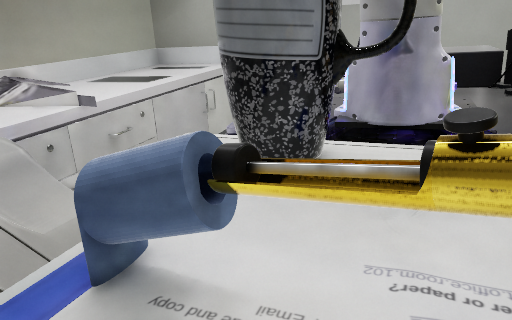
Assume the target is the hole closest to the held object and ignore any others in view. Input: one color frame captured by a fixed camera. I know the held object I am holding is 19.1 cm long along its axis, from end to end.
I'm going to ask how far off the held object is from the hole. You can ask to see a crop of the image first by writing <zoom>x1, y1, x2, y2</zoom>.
<zoom>120, 0, 410, 290</zoom>
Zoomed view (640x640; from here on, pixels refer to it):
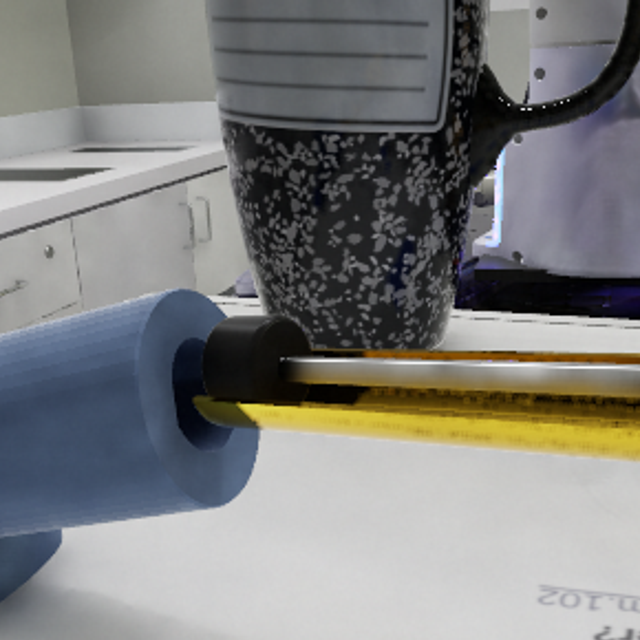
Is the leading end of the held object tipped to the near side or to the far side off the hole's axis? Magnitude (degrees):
13° to the far side
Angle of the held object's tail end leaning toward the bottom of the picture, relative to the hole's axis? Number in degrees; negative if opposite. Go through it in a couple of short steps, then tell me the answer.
Leading end at [229, 372]
50 mm back along its center line: [532, 383]
If it were straight, that would be at [549, 306]
The difference has a component of 71.0 px toward the bottom of the picture
At about 7.82 px/mm, that's 71.0 / 7.82 = 9.1 mm
Its tail end leans asin(9.1 / 50) = 10° that way, so its leading end points toward the top of the picture
So: 10
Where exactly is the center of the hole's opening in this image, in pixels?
[205, 396]
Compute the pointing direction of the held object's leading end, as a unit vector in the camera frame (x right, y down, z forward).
[-0.79, -0.01, 0.61]
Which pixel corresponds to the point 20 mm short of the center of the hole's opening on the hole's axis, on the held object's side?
[316, 374]
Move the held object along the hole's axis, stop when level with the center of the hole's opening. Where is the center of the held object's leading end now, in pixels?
[196, 379]
